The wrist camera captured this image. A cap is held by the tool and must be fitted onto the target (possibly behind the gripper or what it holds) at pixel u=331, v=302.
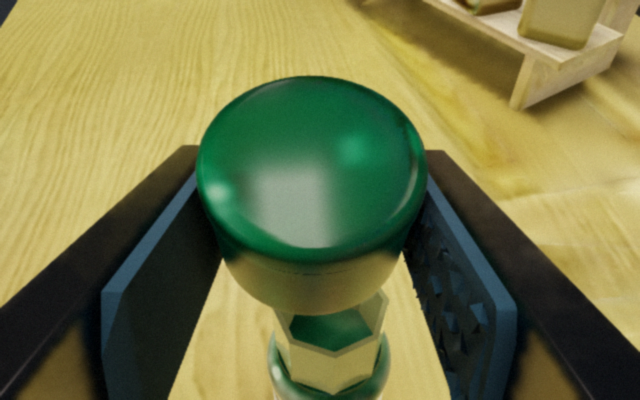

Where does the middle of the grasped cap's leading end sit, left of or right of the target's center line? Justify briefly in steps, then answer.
Bottom at [311, 228], target at [331, 302]
Gap along the axis ≈ 32.9 mm
Pushed straight on, it lands at [312, 319]
Its miss has a component of 17.9 px left
Scale that way ≈ 4.13 px/mm
Offset = 17.9 / 4.13 = 4.3 mm
=> Left
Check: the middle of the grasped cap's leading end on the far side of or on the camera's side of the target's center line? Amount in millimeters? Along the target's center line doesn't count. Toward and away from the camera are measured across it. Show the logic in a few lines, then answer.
Bottom at [311, 228], target at [331, 302]
Gap along the axis ≈ 32.9 mm
Pushed straight on, it lands at [312, 319]
Its miss has a component of 17.4 px towards the camera
Scale that way ≈ 3.61 px/mm
Offset = 17.4 / 3.61 = 4.8 mm
=> 4.8 mm to the camera's side
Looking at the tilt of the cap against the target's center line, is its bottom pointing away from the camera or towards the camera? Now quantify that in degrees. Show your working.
If it were straight, the cap would be seen about 41° from end-on
It's seen about 29° from end-on
Its upper end leans 41 - 29 = 12° towards the camera, so its bottom points away from the camera
=> 12° away
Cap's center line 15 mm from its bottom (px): [312, 183]
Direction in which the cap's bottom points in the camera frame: [-0.02, 0.54, 0.84]
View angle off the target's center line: 32°
